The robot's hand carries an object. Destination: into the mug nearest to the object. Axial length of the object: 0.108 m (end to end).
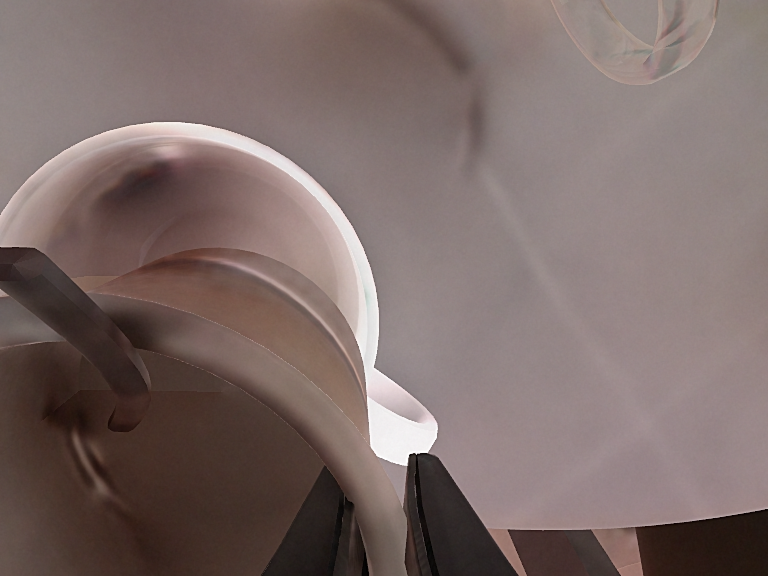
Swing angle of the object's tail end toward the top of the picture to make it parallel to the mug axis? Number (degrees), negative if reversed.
1

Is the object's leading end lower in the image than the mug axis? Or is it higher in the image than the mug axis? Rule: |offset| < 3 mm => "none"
Lower

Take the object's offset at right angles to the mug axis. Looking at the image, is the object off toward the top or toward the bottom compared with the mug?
It's off toward the bottom of the image.

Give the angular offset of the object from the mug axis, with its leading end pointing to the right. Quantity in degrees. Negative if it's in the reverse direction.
1

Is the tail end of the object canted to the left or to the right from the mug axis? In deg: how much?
Left, 1°

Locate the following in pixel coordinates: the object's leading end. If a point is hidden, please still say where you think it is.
(222, 389)

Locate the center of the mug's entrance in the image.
(179, 327)

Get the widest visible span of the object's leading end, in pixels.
290 px

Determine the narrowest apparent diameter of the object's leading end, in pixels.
269 px

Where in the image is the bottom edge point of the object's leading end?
(229, 519)

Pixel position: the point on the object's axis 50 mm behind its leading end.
(165, 487)

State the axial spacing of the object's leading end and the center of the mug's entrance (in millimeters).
8 mm

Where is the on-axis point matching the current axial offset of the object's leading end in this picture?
(171, 335)

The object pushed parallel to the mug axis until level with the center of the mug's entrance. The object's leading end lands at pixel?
(228, 378)

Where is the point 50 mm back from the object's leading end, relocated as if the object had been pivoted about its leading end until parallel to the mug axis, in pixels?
(170, 484)
